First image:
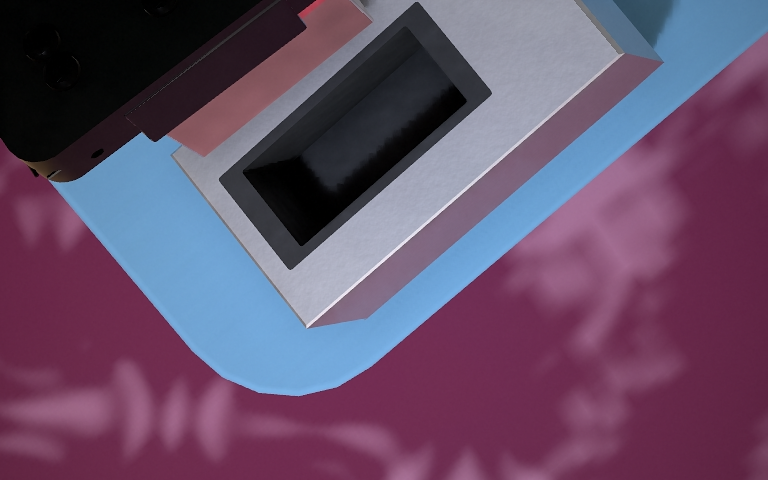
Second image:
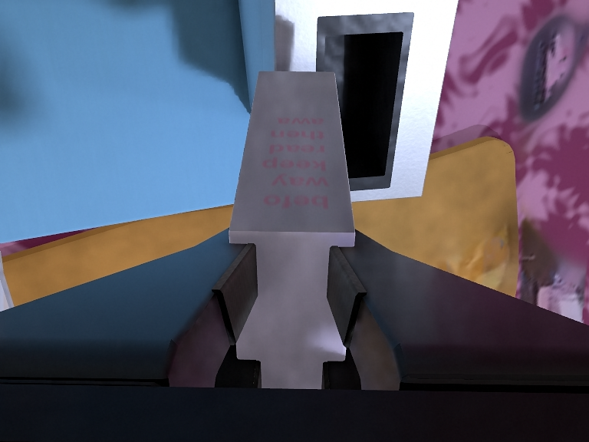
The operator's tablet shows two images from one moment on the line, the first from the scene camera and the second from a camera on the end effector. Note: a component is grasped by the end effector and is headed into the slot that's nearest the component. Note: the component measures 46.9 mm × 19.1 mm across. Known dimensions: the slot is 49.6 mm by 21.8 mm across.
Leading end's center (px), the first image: (264, 56)
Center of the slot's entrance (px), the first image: (353, 137)
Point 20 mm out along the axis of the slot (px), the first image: (324, 135)
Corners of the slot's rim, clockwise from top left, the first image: (241, 171), (405, 25), (467, 101), (301, 247)
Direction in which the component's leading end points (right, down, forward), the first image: [0.27, 0.17, 0.95]
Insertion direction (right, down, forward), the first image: [0.29, -0.02, 0.96]
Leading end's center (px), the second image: (295, 154)
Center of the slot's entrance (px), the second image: (358, 112)
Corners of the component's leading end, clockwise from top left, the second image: (258, 70), (334, 71), (327, 226), (262, 225)
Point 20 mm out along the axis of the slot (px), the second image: (373, 150)
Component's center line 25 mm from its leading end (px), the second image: (294, 203)
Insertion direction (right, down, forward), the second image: [-0.13, -0.66, 0.74]
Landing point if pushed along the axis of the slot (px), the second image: (287, 115)
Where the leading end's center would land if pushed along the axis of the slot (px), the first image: (294, 60)
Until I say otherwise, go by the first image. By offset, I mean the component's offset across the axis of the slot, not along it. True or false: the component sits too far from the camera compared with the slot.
True
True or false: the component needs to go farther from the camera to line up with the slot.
False
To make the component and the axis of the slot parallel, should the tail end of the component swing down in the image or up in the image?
Down
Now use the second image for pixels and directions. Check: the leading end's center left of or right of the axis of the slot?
Left
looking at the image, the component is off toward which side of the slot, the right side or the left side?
the left side
